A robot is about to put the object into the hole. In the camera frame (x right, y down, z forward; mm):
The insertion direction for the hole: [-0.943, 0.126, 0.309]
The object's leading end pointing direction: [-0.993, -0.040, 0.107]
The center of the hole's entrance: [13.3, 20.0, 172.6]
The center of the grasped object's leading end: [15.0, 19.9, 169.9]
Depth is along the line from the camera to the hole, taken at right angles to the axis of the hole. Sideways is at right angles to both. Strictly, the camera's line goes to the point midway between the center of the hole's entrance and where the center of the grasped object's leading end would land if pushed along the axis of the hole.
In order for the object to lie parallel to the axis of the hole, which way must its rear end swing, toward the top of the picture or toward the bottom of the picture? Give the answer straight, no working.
Up
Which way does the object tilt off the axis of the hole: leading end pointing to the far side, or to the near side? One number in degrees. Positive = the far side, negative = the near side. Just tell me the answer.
-13
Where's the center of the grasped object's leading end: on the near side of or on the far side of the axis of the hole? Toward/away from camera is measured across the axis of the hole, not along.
Near side
